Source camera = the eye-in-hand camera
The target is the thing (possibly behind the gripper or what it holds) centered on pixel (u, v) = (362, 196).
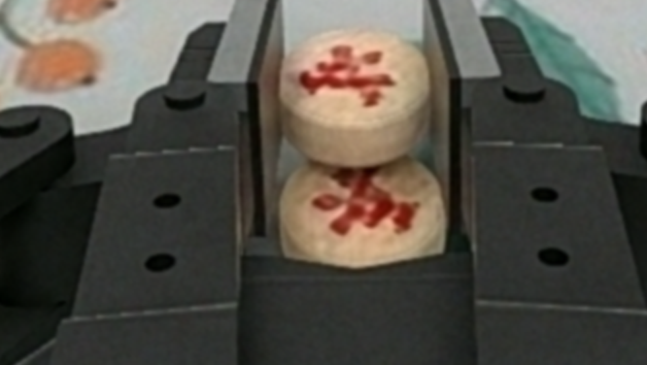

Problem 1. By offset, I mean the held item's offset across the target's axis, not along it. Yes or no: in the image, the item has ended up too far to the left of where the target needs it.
Yes

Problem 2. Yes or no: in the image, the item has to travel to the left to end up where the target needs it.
No

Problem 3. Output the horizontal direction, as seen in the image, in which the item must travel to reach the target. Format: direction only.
right

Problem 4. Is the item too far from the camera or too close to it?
Too far from the camera, by 14.6 mm.

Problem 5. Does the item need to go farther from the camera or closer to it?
Closer to the camera, by 14.6 mm.

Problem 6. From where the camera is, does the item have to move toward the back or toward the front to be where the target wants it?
front
